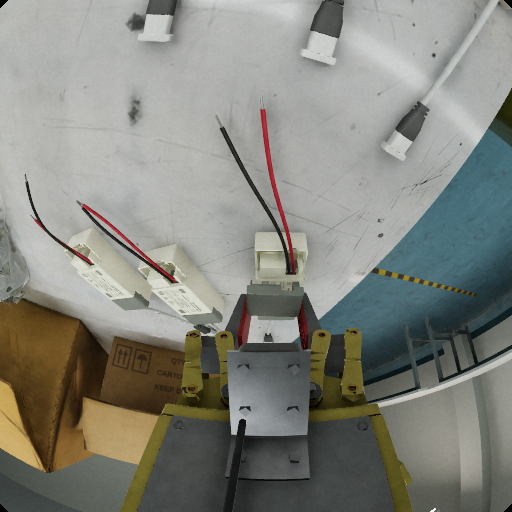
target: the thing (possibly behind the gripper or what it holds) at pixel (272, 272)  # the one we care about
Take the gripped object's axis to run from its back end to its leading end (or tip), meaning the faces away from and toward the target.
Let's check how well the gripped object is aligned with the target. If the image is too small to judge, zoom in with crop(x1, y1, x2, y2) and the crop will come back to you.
crop(220, 250, 320, 350)
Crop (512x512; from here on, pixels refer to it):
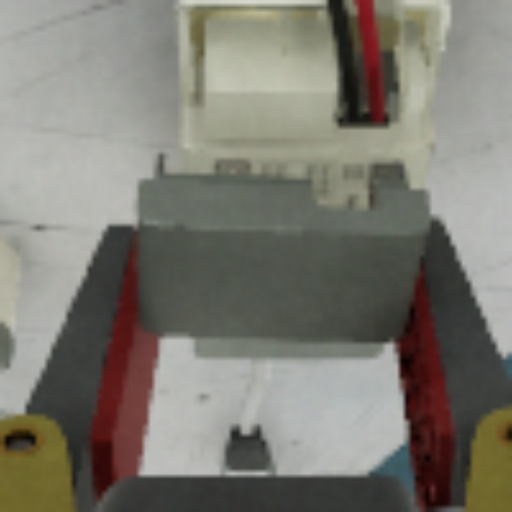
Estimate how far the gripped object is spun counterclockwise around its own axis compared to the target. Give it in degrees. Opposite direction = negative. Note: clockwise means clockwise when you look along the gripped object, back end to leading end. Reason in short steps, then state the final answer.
Across its leading end, its midline runs from (157, 200) to (393, 208)
Matched to the target, that would run from (157, 204) to (394, 204)
So it's rolled about 3° clockwise
Answer: -3
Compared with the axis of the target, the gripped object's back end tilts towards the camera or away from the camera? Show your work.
Leading end at (276, 204)
10 mm back along its center line: (276, 255)
If it were straight, that would be at (276, 263)
The difference has a component of 6.5 px towards the camera
At about 3.34 px/mm, that's 6.5 / 3.34 = 1.9 mm
Its back end leans asin(1.9 / 10) = 11° that way, so its leading end points away from the camera
Answer: Towards
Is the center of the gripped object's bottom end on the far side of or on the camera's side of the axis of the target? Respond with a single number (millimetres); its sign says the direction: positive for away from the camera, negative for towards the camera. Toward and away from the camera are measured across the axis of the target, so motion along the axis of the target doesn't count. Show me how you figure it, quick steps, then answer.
Leading end at (276, 204), target at (268, 115)
Gap along the axis ≈ 12.4 mm
Pushed straight on, it lands at (274, 136)
Its miss has a component of 21.4 px away from the camera
Scale that way ≈ 3.75 px/mm
Offset = 21.4 / 3.75 = 5.7 mm
Answer: 5.7
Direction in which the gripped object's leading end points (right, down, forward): [0.04, -0.63, 0.77]
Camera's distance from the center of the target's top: 19.1 cm
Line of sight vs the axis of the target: 54°
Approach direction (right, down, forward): [0.03, -0.77, 0.63]
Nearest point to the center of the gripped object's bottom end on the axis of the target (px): (269, 184)
